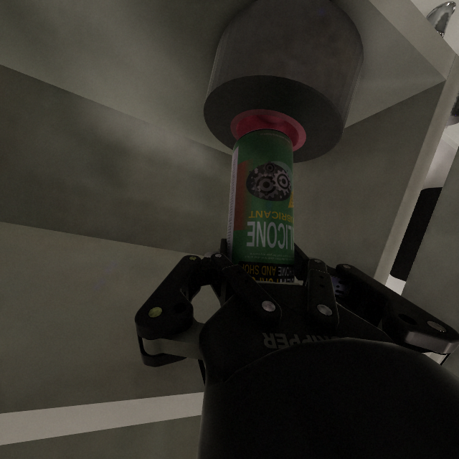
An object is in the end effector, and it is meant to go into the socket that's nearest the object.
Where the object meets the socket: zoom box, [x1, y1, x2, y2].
[80, 60, 360, 340]
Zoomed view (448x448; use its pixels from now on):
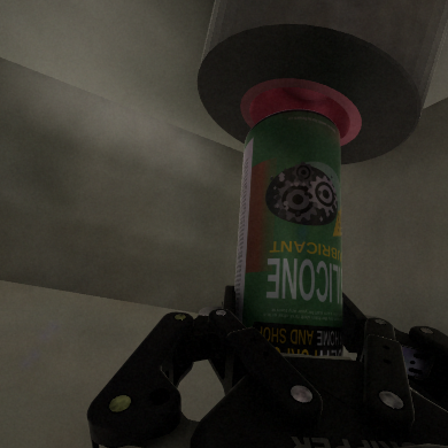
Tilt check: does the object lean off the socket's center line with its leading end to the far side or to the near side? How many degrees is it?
15° to the far side
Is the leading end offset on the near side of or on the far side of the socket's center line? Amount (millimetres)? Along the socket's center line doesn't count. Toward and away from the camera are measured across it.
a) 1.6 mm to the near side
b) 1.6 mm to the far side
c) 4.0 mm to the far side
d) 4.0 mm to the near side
c
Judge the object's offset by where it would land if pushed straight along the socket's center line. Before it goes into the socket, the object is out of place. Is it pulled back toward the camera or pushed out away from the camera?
Pushed out
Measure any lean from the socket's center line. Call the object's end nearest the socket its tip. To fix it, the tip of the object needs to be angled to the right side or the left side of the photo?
It needs to be angled to the right side.
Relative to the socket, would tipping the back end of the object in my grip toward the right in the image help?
No
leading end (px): (290, 144)
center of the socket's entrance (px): (297, 122)
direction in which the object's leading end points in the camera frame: [0.06, -0.98, 0.18]
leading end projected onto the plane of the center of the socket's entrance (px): (295, 125)
